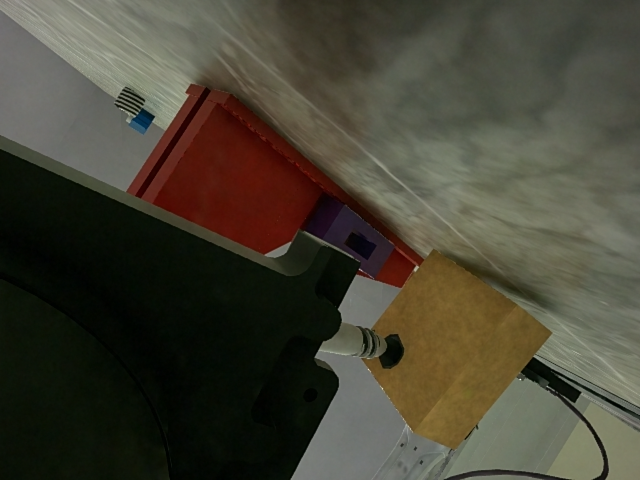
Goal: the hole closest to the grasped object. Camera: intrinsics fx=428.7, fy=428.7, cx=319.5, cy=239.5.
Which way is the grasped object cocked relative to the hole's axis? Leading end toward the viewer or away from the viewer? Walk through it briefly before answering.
Leading end at (381, 346)
30 mm back along its center line: (339, 337)
If it were straight, that would be at (339, 323)
The difference has a component of 5.8 px toward the viewer
At about 1.33 px/mm, that's 5.8 / 1.33 = 4.4 mm
Its rear end leans asin(4.4 / 30) = 8° that way, so its leading end points away from the viewer
Final answer: Away

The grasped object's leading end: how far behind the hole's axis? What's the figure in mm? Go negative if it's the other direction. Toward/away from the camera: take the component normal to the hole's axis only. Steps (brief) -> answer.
Leading end at (381, 346), hole at (390, 351)
Gap along the axis ≈ 6.5 mm
Pushed straight in, it lands at (390, 351)
Its miss has a component of 0.3 px away from the viewer
Scale that way ≈ 1.42 px/mm
Offset = 0.3 / 1.42 = 0.2 mm
Final answer: 0.2

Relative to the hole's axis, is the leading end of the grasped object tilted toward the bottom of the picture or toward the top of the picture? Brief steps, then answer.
Leading end at (381, 346)
30 mm back along its center line: (339, 337)
If it were straight, that would be at (339, 323)
The difference has a component of 12.2 px toward the bottom of the picture
At about 2.2 px/mm, that's 12.2 / 2.2 = 5.5 mm
Its rear end leans asin(5.5 / 30) = 11° that way, so its leading end points toward the top of the picture
Final answer: Up
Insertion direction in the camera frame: [0.73, 0.48, 0.49]
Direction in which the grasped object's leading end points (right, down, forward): [0.73, 0.29, 0.62]
